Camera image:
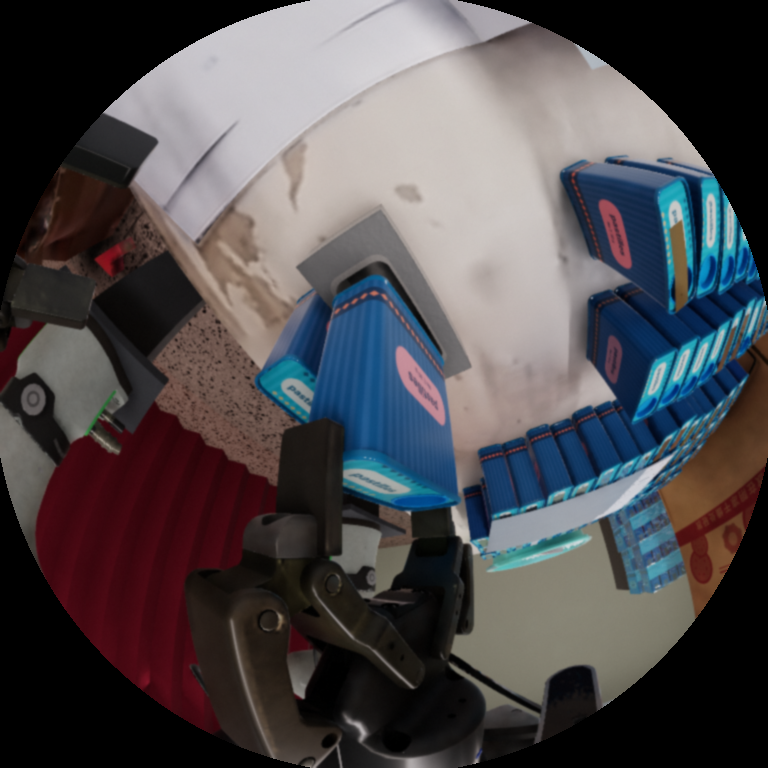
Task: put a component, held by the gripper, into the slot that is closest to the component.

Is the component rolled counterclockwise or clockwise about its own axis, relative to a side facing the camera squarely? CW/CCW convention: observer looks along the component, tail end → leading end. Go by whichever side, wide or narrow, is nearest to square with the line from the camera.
counterclockwise
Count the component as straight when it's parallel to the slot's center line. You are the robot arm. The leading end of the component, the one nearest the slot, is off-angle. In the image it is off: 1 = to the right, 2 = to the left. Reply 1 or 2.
1
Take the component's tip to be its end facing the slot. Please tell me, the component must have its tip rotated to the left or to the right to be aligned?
To the left.
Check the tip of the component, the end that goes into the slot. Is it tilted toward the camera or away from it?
Toward the camera
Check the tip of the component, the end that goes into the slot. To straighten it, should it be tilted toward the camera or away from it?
Away from it
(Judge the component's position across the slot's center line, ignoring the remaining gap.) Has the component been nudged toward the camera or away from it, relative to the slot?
Toward it
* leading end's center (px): (394, 334)
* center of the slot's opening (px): (393, 324)
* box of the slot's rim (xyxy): [336, 262, 441, 374]
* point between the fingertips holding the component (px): (386, 431)
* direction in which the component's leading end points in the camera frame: [0.02, -0.80, 0.60]
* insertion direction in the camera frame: [0.00, -0.68, 0.73]
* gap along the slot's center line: 14 mm
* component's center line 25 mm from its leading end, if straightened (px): (395, 360)
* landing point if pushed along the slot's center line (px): (393, 322)
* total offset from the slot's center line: 2 mm
